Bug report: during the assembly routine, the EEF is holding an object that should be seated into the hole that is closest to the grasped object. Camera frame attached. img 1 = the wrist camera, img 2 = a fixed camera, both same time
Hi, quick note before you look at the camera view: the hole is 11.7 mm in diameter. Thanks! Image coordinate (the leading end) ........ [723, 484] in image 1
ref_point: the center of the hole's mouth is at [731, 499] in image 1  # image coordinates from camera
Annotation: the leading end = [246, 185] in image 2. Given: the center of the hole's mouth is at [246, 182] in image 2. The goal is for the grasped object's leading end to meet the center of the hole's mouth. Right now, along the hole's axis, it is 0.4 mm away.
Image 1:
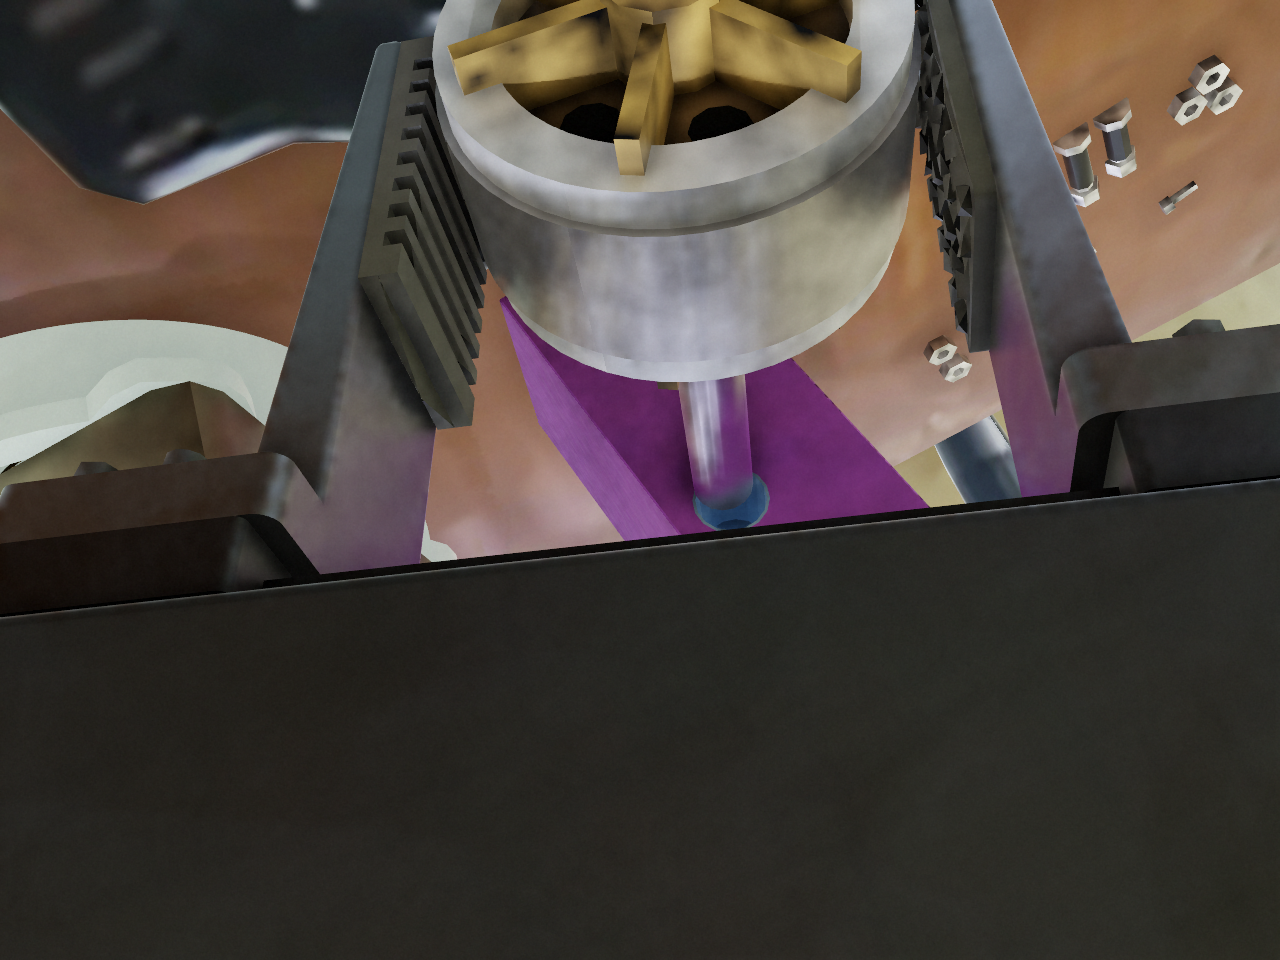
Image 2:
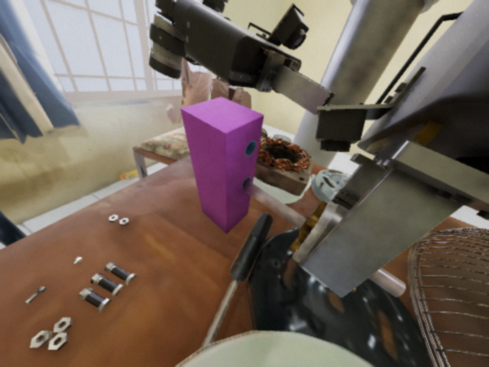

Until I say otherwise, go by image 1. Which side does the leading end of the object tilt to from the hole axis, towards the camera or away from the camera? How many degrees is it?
0°
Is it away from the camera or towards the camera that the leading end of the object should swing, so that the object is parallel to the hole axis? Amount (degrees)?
0°
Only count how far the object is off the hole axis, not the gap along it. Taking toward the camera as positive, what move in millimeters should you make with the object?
2.7 mm
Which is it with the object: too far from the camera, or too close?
Too far from the camera, 2.7 mm.
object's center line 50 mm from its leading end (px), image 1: [700, 287]
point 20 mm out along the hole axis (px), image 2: [264, 195]
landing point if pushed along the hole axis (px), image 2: [245, 185]
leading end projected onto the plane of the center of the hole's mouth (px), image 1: [723, 486]
